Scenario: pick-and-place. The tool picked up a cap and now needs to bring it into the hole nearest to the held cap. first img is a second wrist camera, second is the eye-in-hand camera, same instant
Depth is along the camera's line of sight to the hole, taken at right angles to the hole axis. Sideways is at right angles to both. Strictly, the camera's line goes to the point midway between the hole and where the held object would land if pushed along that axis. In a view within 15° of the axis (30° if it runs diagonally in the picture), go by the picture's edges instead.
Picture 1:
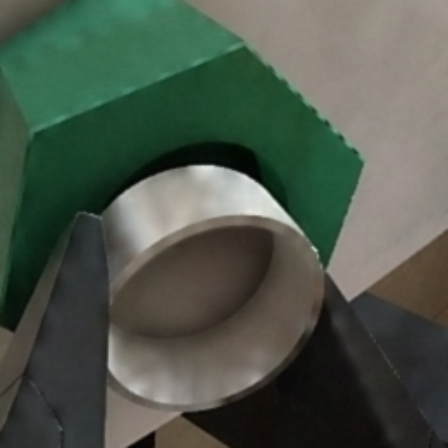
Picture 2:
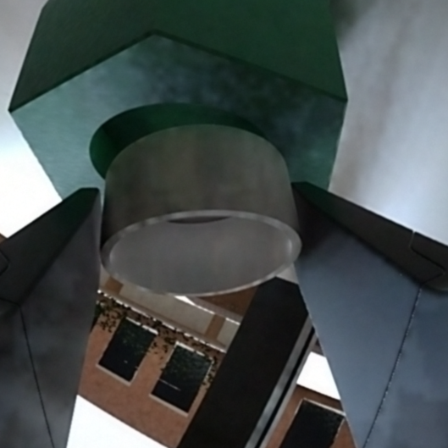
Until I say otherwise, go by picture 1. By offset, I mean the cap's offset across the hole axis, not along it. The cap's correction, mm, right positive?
3 mm

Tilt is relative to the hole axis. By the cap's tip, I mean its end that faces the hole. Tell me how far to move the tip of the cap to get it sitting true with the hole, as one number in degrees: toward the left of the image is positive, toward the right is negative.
5°

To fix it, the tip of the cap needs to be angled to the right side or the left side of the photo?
It needs to be angled to the left side.

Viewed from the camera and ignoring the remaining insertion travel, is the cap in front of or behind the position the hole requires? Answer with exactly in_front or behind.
in_front

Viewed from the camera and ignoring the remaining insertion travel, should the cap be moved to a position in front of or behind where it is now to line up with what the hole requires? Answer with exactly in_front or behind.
behind

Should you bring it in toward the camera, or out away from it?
Out away from it
